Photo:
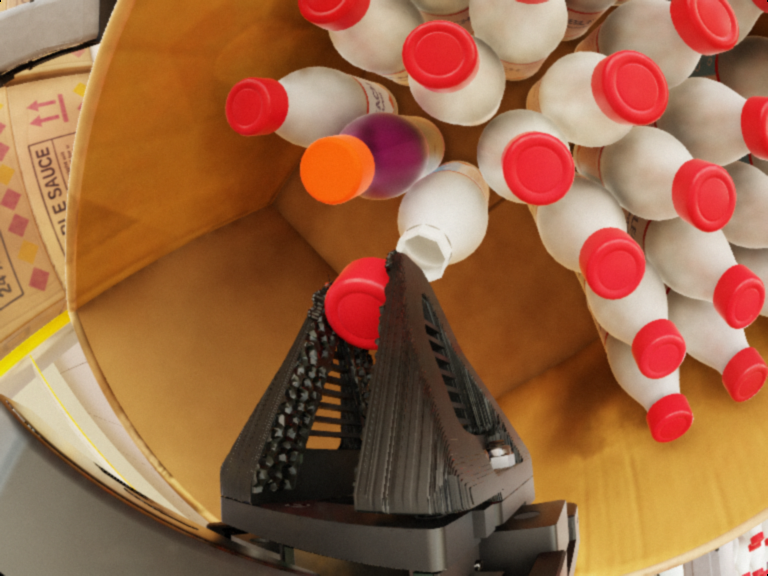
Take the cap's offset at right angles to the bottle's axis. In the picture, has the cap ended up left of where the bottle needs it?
Yes
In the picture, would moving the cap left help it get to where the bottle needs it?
No
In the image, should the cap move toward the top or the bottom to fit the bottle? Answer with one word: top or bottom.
top
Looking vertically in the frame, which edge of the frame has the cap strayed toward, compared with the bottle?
The bottom edge
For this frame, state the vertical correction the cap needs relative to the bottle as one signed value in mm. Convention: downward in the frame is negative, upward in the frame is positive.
+2.9 mm
